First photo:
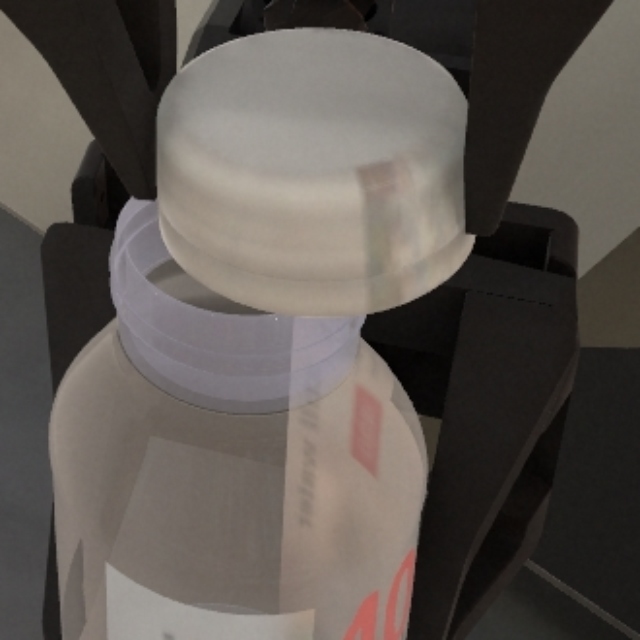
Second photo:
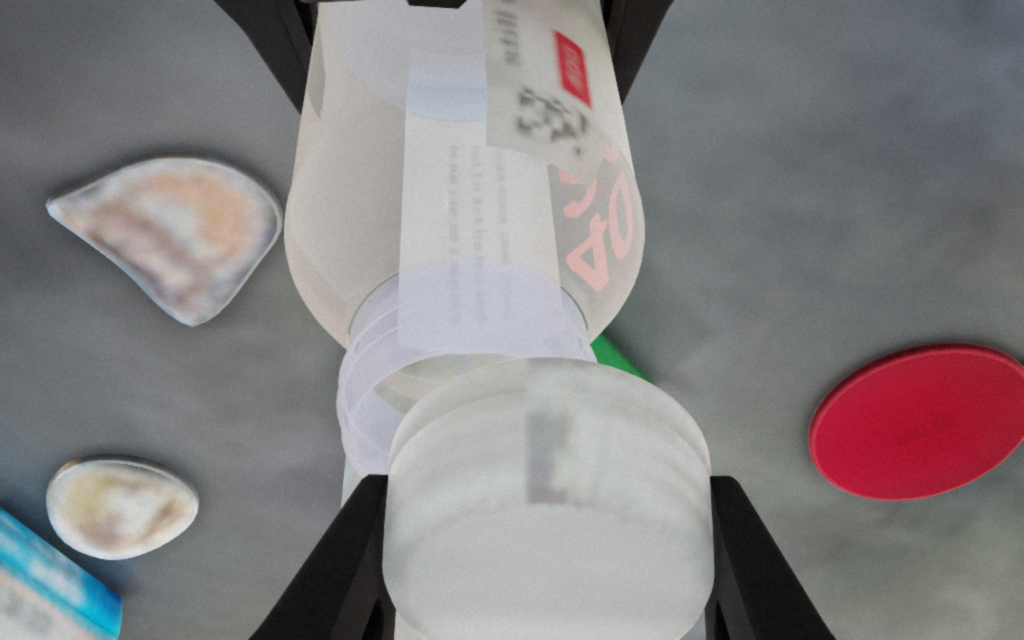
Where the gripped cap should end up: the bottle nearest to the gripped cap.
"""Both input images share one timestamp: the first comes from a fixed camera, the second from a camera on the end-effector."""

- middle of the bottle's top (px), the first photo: (238, 233)
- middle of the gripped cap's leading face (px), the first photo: (313, 220)
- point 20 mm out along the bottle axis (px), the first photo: (240, 119)
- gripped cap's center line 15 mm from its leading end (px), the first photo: (309, 130)
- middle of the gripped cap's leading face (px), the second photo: (549, 465)
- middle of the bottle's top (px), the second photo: (471, 439)
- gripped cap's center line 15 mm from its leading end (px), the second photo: (547, 558)
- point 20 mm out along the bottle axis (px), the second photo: (473, 562)
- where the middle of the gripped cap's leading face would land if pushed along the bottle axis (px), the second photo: (546, 437)
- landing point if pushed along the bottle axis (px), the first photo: (311, 248)
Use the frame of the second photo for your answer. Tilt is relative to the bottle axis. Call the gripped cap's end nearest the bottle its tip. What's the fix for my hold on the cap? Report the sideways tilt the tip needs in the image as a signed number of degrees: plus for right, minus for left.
-5°
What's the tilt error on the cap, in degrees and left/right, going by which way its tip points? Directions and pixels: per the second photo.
5° right
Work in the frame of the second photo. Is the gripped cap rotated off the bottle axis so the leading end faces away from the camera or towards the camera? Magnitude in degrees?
1 deg away
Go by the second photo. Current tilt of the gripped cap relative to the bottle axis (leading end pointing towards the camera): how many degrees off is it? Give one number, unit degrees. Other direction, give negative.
-1
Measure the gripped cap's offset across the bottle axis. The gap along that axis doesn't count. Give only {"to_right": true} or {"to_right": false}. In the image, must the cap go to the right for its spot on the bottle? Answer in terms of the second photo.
{"to_right": false}
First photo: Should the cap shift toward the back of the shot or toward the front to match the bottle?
Toward the back
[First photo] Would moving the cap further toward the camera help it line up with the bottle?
No
